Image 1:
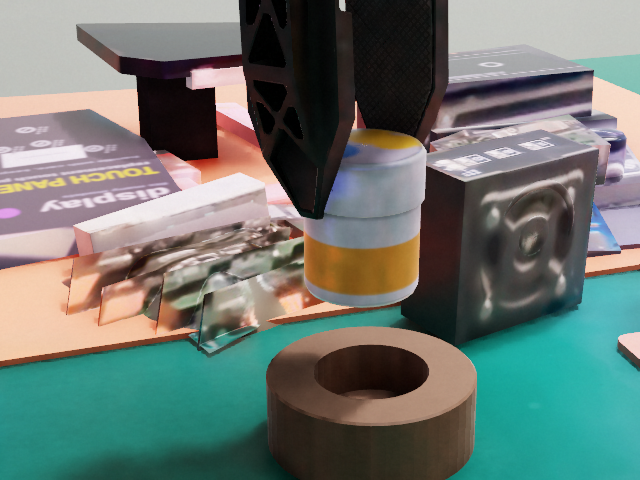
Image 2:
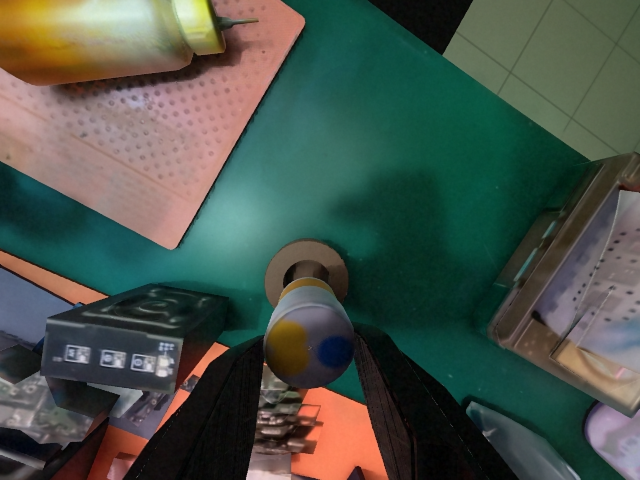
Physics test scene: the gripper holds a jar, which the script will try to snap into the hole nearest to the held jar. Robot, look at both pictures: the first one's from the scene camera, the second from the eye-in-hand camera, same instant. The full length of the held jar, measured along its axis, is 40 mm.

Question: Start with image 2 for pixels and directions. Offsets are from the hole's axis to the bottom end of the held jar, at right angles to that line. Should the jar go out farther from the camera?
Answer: No
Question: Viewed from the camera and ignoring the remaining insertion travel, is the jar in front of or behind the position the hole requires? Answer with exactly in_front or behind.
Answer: behind
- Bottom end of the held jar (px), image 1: [361, 284]
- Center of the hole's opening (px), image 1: [371, 370]
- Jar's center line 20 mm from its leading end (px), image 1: [362, 215]
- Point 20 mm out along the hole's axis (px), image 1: [371, 304]
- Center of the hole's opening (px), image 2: [307, 282]
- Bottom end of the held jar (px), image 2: [307, 303]
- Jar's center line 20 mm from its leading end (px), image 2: [307, 321]
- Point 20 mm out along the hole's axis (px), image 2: [307, 293]
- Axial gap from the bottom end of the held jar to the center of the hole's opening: 25.0 mm
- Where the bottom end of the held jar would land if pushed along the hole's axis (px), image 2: [307, 287]
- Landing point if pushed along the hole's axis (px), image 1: [361, 366]
